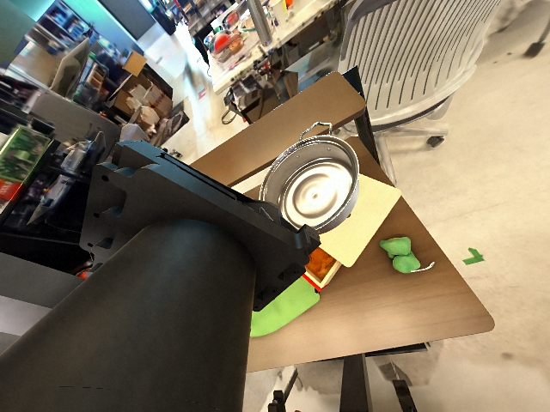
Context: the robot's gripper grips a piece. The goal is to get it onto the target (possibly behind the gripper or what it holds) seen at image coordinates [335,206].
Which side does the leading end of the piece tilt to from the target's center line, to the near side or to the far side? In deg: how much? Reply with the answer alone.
near side, 9°
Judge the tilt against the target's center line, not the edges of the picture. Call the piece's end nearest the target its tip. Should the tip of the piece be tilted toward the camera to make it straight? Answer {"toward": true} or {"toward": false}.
{"toward": false}
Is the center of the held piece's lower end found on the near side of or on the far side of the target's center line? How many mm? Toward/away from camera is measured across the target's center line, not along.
near side, 27.1 mm
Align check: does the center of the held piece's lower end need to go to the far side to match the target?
yes
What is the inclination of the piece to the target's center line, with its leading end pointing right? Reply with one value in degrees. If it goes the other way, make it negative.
12
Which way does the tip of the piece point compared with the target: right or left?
Right
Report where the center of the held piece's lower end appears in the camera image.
x=313, y=195
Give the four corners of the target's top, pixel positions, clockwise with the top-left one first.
x=324, y=159, x=404, y=191, x=349, y=269, x=281, y=218
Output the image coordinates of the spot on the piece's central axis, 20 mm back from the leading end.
x=304, y=186
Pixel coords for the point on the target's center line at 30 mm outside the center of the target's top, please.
x=333, y=201
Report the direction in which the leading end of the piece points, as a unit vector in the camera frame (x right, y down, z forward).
[0.61, 0.37, 0.71]
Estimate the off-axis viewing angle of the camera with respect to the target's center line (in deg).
19°
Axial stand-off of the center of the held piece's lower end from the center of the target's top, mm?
Unclear at this size: about 125 to 158 mm. A closer look would settle it.
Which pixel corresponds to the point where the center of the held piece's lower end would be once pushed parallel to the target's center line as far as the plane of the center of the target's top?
x=329, y=224
